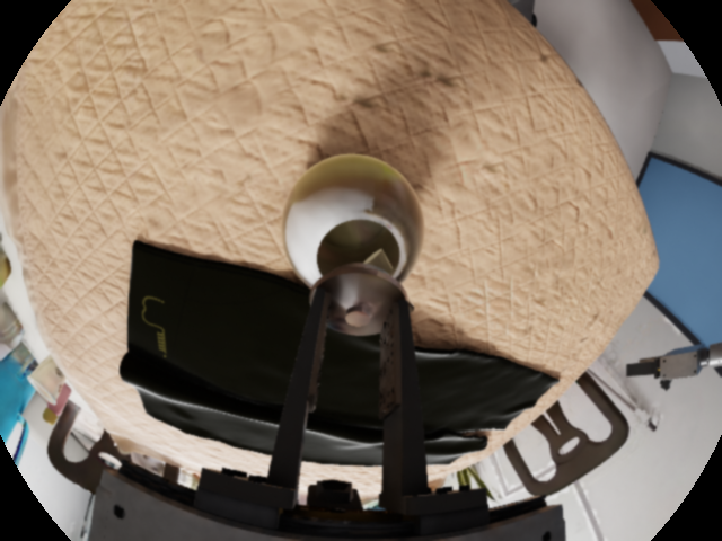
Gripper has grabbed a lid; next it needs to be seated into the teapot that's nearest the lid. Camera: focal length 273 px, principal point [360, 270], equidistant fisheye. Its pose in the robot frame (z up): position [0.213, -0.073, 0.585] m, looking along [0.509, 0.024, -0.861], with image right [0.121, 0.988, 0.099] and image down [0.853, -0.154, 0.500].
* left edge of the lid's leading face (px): [324, 292]
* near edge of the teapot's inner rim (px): [351, 219]

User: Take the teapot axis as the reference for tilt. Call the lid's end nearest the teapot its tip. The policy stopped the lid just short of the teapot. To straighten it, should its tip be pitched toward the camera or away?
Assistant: Its tip should be pitched away from the camera.

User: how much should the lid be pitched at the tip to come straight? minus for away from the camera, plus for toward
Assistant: -11°
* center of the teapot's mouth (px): [358, 259]
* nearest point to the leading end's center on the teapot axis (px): [359, 263]

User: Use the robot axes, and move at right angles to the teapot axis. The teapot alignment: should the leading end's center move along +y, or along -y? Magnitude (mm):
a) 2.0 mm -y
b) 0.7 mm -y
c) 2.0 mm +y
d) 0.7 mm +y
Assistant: c
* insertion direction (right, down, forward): [-0.10, -0.50, 0.86]

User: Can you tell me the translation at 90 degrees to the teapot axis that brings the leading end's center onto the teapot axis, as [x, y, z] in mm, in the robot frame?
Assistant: [-14.7, 2.0, 0.0]
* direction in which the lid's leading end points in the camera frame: [0.04, -0.67, 0.74]

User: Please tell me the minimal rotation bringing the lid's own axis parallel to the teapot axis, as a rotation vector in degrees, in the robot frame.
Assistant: [-9, -11, 0]

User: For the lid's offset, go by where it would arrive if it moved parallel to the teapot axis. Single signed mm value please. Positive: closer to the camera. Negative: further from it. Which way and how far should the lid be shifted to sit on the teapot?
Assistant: 14.6
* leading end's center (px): [359, 290]

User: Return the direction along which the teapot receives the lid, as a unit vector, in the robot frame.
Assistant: [0.00, 0.00, -1.00]
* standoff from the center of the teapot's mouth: 4.6 mm

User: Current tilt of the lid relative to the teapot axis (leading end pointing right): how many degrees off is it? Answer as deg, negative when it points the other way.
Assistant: 10
